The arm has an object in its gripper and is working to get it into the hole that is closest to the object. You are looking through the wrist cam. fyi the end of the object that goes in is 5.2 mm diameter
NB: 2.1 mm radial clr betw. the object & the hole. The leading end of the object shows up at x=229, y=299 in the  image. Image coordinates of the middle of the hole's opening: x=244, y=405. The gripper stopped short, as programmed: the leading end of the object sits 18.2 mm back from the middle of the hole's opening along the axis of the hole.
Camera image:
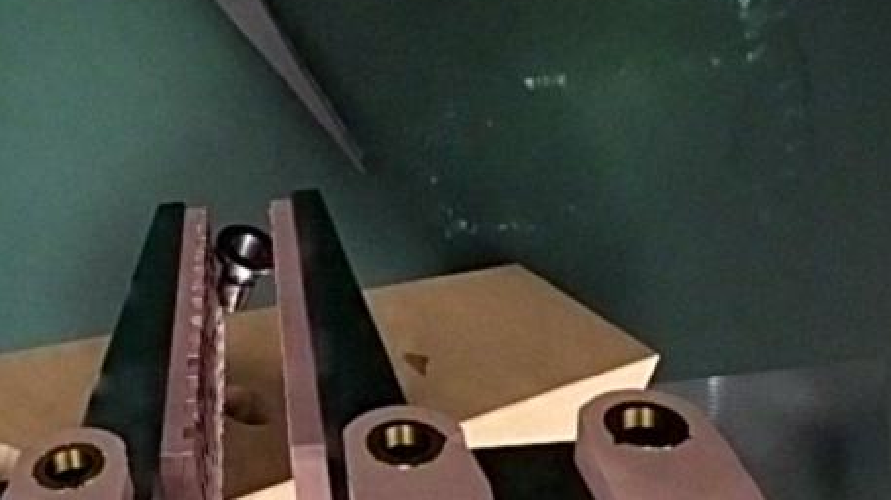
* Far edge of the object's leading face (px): x=234, y=287
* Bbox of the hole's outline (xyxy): [215, 385, 273, 426]
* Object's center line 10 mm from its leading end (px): x=248, y=248
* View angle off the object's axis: 48 deg
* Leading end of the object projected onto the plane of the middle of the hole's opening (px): x=192, y=403
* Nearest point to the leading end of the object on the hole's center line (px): x=283, y=303
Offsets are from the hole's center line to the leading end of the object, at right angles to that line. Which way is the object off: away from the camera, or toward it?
toward
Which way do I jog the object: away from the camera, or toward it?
away
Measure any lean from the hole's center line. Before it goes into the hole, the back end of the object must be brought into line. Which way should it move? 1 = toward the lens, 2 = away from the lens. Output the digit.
2
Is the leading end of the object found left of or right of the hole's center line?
Left
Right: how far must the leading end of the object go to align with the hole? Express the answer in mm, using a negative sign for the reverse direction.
7.4
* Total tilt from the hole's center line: 15 deg
